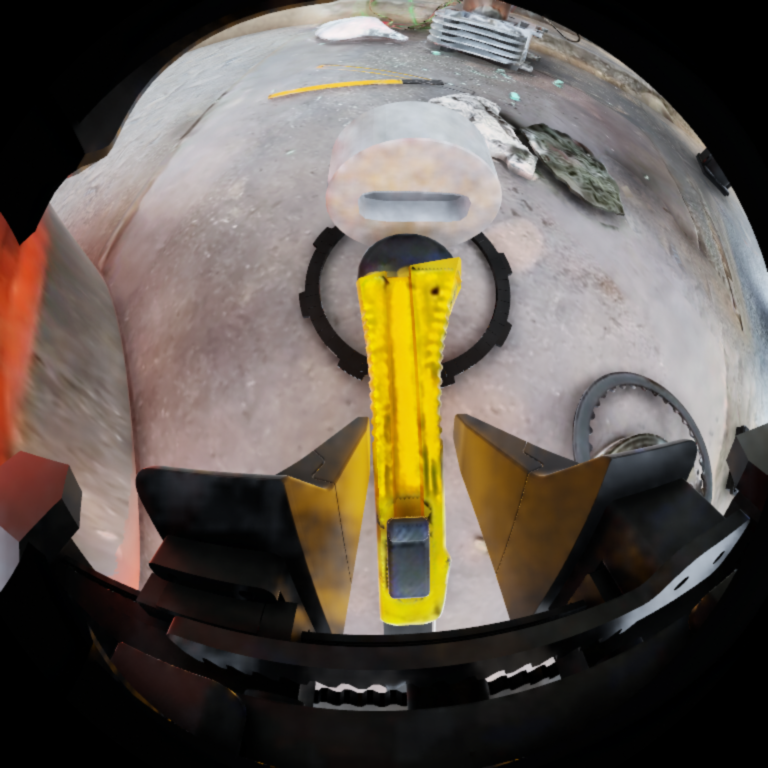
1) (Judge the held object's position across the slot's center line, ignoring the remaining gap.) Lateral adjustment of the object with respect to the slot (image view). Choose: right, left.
Right
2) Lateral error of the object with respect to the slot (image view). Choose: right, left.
Left
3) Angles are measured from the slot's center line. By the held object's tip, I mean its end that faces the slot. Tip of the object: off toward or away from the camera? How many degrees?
Away, 4°
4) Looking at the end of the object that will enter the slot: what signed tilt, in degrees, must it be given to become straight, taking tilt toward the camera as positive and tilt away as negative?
4°
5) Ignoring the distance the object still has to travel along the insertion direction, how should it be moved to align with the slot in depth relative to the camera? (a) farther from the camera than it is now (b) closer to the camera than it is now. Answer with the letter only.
b
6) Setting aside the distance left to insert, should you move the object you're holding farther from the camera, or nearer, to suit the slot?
Nearer
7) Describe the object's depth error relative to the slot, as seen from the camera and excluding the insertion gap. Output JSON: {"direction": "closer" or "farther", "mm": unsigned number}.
{"direction": "farther", "mm": 20.5}
